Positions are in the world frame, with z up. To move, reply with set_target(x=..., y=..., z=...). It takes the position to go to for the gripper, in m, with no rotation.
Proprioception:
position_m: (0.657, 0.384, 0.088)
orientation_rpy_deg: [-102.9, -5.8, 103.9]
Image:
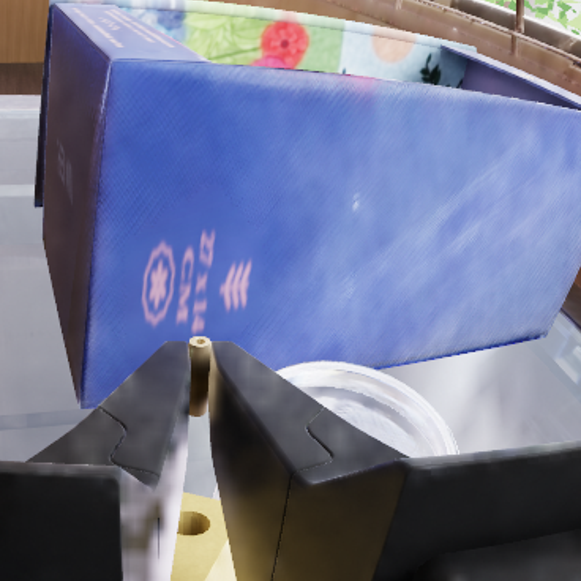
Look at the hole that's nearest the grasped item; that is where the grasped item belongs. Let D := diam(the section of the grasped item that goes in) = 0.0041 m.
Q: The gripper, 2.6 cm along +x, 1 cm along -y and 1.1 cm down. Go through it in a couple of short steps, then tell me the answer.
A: Now at (0.657, 0.384, 0.088)
Move by (0.026, -0.010, -0.011)
x: 0.657 + 0.026 = 0.683
y: 0.384 - 0.010 = 0.374
z: 0.088 - 0.011 = 0.077
=> set_target(x=0.683, y=0.374, z=0.077)
